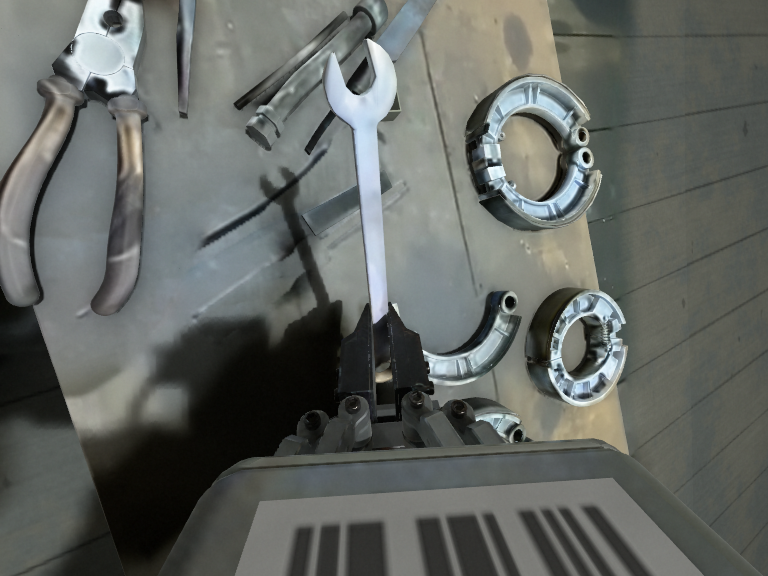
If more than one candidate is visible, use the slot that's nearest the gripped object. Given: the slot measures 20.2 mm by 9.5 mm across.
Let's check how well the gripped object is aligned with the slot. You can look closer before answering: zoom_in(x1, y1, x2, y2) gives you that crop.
zoom_in(280, 260, 460, 440)
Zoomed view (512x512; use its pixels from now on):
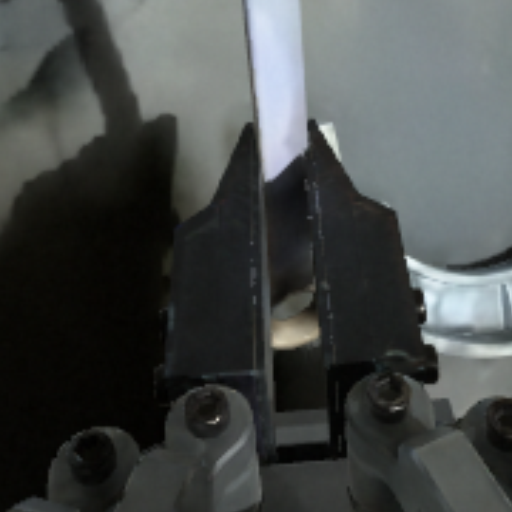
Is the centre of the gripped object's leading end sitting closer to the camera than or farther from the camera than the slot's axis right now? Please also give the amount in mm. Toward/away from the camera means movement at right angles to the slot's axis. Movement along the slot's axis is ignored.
farther, 2 mm
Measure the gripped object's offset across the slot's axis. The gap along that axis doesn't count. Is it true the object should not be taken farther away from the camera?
Yes
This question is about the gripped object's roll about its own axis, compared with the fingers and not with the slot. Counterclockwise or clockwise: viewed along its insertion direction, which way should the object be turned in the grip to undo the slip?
It should be turned clockwise in the grip.
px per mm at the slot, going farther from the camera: 3.8
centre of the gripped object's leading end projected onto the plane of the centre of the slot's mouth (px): (303, 437)
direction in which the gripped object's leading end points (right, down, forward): [0.05, 0.84, 0.54]
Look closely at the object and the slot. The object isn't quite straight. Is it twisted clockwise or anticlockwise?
anticlockwise
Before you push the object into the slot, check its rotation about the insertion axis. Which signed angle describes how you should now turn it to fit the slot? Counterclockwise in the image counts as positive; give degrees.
-18°
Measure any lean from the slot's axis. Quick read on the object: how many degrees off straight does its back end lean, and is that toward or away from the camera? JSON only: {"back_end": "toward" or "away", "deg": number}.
{"back_end": "toward", "deg": 9}
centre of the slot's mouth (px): (303, 443)
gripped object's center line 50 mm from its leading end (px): (280, 127)
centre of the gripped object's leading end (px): (294, 336)
